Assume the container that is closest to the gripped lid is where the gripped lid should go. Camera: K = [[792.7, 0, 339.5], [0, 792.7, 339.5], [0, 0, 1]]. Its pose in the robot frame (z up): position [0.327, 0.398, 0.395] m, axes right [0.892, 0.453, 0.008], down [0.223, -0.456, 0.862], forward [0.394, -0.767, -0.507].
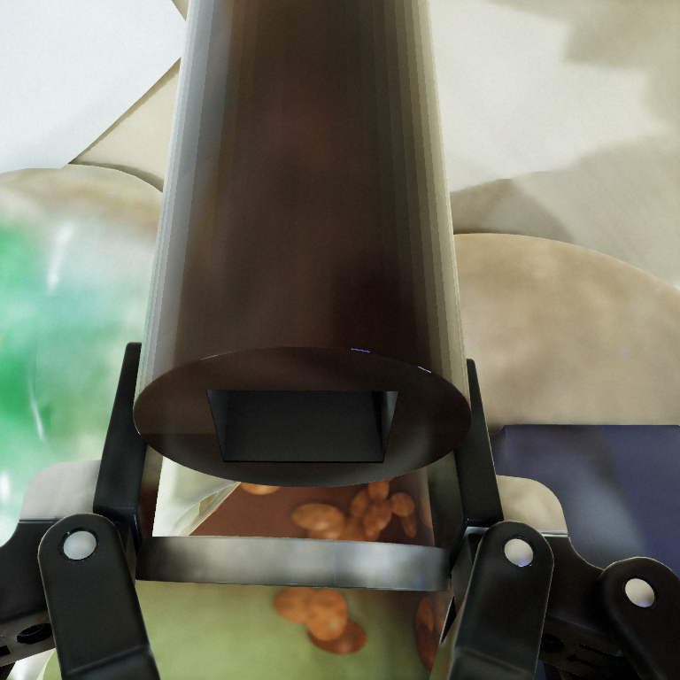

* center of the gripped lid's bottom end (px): (295, 545)
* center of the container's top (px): (303, 430)
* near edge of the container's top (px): (305, 345)
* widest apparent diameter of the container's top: 341 px
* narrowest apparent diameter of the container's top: 142 px
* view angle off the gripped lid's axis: 87.8°
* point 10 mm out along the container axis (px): (302, 489)
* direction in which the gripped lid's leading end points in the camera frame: [0.03, -0.96, 0.29]
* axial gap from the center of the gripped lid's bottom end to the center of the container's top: 11.3 mm
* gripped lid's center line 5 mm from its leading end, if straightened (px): (294, 573)
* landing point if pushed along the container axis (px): (296, 486)
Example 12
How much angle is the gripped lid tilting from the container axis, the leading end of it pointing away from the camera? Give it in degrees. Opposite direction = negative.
-13.7
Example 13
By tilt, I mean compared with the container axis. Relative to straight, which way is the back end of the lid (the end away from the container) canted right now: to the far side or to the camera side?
Far side
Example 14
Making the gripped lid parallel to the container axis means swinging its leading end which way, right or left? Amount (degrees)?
left, 1.7°
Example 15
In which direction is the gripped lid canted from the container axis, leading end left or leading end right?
right
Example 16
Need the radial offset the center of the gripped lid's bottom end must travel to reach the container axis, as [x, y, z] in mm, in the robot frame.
[-9.8, 24.6, 0.0]
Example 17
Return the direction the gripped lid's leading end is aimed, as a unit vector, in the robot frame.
[-0.07, 0.23, -0.97]
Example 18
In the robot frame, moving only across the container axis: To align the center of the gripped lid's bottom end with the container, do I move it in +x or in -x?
-x
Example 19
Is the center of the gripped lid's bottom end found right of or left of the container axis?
left
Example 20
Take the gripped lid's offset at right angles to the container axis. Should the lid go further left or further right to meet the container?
right
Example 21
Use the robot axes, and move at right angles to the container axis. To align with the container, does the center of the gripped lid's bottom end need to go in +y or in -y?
+y
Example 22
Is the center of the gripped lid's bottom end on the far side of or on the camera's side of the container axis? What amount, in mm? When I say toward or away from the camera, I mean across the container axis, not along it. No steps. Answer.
far side, 26.5 mm
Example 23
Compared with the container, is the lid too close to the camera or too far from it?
Too far
